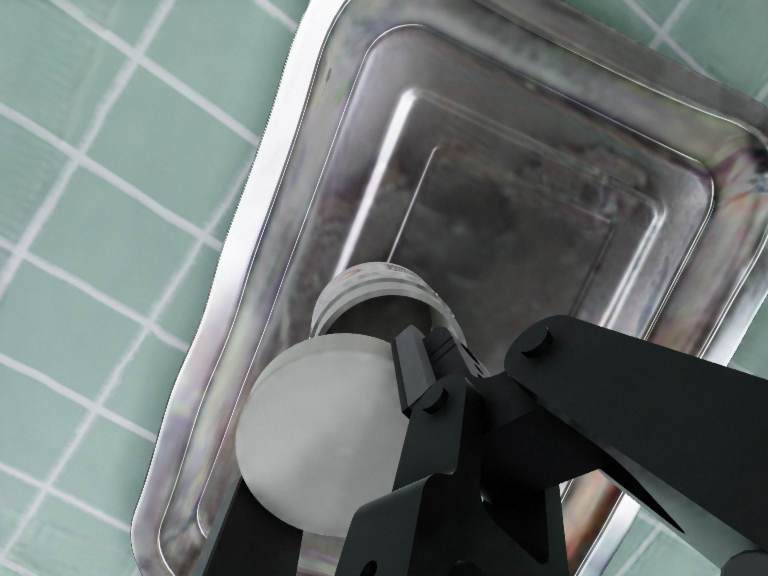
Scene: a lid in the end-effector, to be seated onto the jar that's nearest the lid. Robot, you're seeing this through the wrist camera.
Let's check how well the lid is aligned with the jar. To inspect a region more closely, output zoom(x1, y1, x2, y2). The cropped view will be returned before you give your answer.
zoom(70, 106, 540, 576)
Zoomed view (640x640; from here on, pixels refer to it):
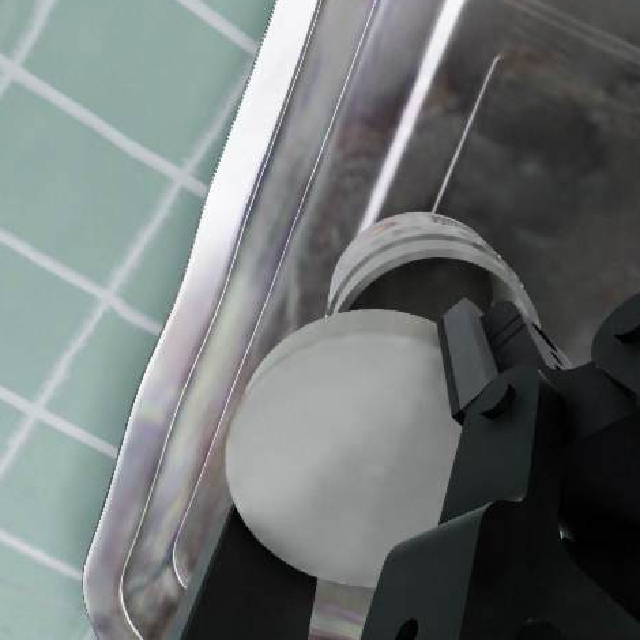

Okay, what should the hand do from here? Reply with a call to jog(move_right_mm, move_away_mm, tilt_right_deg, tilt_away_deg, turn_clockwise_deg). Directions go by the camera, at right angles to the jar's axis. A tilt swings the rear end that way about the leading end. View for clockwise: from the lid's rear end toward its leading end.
jog(15.4, -10.3, 5, -3, 0)

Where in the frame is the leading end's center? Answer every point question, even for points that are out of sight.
(374, 433)

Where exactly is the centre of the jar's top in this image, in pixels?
(436, 355)

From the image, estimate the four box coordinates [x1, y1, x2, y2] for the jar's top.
[328, 249, 542, 452]

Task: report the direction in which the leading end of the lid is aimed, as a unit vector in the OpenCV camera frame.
[-0.04, -0.27, 0.96]

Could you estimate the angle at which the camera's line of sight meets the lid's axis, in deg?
32°

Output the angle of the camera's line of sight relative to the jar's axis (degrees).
23°

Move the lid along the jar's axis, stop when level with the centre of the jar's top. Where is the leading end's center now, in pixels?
(373, 413)

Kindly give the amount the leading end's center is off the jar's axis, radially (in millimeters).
19 mm
